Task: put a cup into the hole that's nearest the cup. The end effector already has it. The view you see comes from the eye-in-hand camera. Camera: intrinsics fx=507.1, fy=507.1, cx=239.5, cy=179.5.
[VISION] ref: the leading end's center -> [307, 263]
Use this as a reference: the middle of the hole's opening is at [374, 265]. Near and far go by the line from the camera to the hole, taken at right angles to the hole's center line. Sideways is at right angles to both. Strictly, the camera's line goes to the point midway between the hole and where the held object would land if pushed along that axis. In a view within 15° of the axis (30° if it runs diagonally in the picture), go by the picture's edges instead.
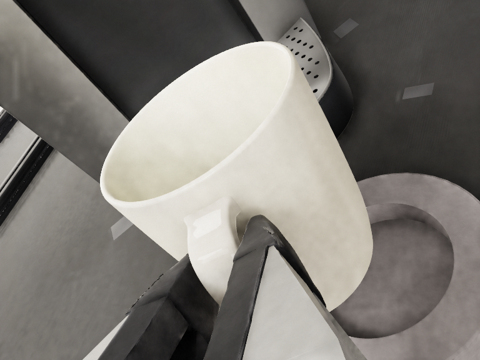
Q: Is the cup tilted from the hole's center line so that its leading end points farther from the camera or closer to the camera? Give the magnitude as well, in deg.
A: Closer, 4.8°

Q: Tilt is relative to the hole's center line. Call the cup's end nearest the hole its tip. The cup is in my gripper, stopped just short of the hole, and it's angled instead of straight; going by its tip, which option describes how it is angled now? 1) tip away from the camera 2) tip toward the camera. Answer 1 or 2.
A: 2

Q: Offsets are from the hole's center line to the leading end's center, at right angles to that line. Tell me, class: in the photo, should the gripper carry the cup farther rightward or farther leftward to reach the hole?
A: It should carry it farther rightward.

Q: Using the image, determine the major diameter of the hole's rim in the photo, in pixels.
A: 154 px

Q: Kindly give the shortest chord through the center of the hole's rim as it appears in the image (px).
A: 128 px

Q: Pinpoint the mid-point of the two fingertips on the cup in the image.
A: [228, 237]

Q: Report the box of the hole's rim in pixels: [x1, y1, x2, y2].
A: [305, 203, 454, 338]

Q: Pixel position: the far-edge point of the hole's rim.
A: [336, 222]

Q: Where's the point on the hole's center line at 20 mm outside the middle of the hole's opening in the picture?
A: [357, 242]

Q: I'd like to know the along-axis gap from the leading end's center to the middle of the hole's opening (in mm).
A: 27 mm

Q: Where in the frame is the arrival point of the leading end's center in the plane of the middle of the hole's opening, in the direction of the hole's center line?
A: [334, 293]
